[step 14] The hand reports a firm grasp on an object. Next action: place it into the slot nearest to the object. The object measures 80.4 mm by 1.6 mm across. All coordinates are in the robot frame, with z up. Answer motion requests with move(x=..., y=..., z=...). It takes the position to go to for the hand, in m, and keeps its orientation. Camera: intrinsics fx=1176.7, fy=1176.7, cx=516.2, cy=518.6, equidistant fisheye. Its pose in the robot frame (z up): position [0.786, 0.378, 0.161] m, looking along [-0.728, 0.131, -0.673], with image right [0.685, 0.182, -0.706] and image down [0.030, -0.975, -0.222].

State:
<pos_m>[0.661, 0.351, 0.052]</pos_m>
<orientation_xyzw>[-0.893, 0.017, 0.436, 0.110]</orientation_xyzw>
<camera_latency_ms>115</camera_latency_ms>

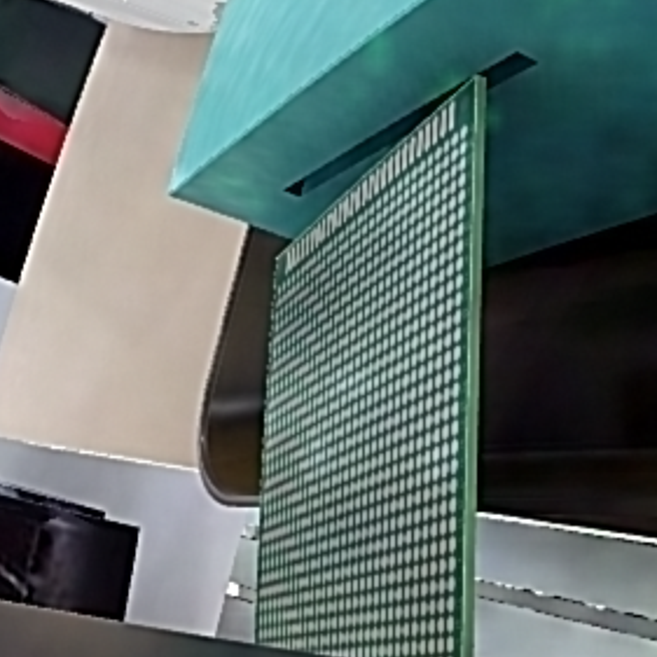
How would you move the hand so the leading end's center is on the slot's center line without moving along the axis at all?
move(x=0.663, y=0.351, z=0.050)
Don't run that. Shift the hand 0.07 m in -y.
move(x=0.661, y=0.281, z=0.052)
